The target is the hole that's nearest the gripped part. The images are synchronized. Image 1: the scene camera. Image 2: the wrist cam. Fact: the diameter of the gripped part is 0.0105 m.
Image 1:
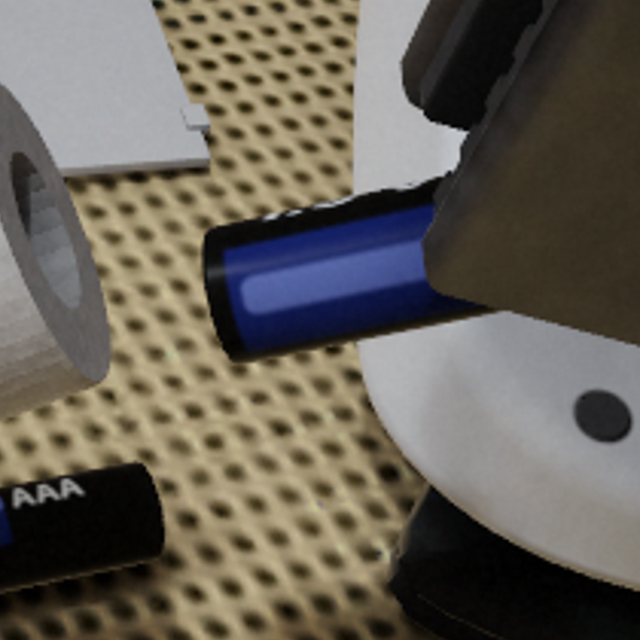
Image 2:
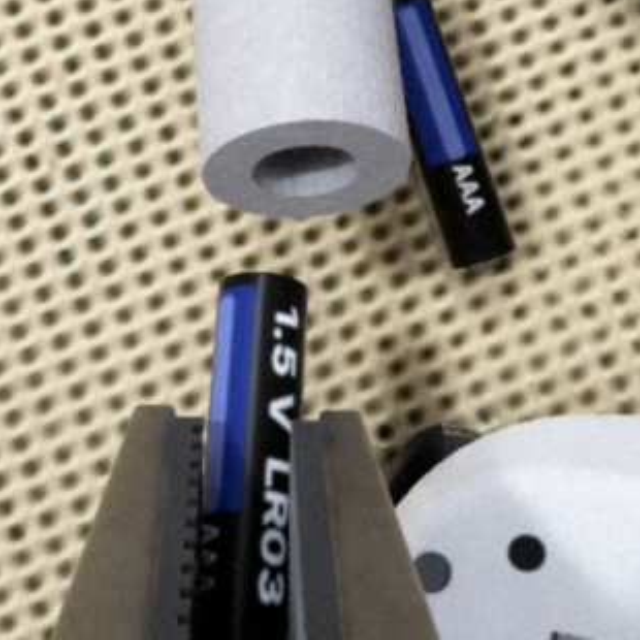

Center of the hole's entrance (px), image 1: (46, 230)
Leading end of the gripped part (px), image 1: (217, 298)
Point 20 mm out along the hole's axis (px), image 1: (292, 134)
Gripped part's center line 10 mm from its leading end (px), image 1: (346, 271)
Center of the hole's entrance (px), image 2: (306, 171)
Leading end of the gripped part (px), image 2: (263, 283)
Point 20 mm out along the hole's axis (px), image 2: (320, 333)
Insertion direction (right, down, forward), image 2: [-0.05, -0.82, 0.57]
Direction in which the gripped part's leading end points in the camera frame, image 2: [0.08, -0.86, 0.50]
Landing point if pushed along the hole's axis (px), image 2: (258, 203)
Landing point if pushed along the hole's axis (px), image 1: (90, 345)

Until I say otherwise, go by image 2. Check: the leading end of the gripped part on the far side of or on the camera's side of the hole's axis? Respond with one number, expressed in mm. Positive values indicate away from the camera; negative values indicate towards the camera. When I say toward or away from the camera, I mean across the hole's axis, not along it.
7

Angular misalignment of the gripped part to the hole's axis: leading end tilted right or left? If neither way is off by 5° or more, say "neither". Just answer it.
Right

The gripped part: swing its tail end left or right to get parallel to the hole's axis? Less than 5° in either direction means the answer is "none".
Right

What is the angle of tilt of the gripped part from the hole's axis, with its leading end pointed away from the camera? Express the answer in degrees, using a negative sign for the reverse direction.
-4.1

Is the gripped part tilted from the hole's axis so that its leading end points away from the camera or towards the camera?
Towards

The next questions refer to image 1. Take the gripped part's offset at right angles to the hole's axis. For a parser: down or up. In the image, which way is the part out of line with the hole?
down
